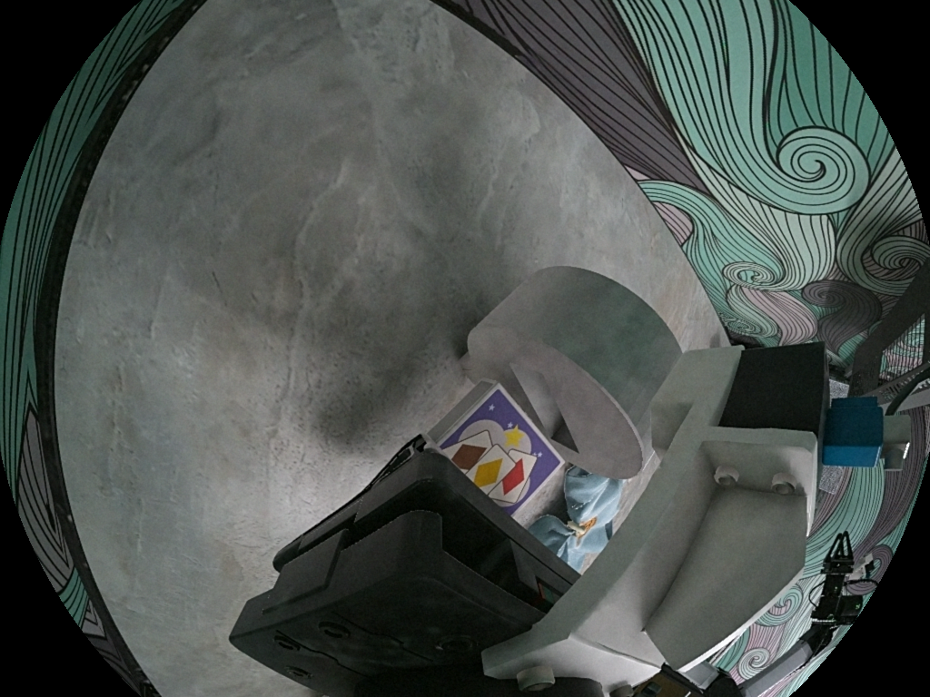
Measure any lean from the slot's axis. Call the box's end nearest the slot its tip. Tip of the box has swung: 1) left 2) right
2
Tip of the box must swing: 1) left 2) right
1
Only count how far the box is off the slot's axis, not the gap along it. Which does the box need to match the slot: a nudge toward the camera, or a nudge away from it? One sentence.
It needs a nudge toward the camera.
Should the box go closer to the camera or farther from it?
Closer
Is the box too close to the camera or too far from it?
Too far
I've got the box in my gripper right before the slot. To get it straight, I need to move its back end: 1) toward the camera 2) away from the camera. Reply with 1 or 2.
1
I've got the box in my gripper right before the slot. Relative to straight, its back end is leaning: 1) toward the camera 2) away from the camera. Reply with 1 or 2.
2
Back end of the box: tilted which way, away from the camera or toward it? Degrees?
Away from the camera, 4.2°
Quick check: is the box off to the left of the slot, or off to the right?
It's off to the left.
